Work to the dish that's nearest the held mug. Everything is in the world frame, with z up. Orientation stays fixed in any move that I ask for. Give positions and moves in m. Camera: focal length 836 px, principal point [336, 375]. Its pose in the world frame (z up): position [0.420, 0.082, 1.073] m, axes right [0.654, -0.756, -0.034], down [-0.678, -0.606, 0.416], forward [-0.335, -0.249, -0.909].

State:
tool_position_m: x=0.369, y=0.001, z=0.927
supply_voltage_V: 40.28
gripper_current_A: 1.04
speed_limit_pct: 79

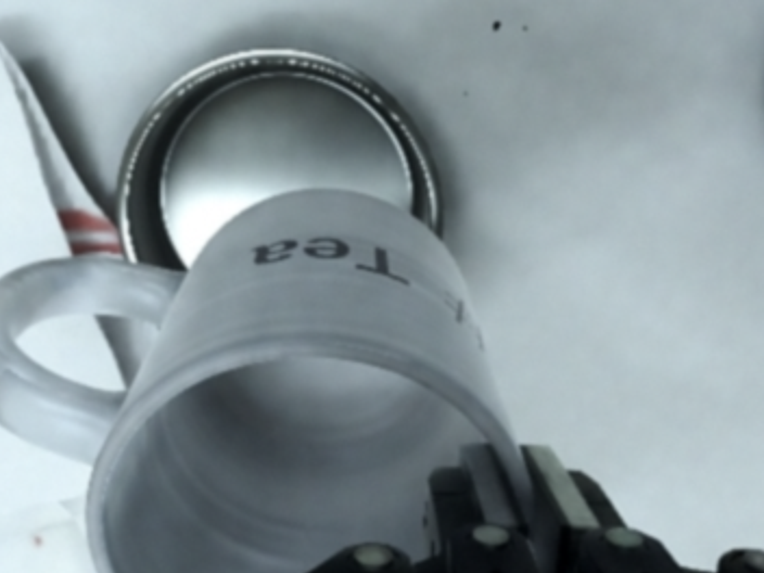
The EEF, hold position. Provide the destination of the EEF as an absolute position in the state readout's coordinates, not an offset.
x=0.369, y=0.001, z=0.927
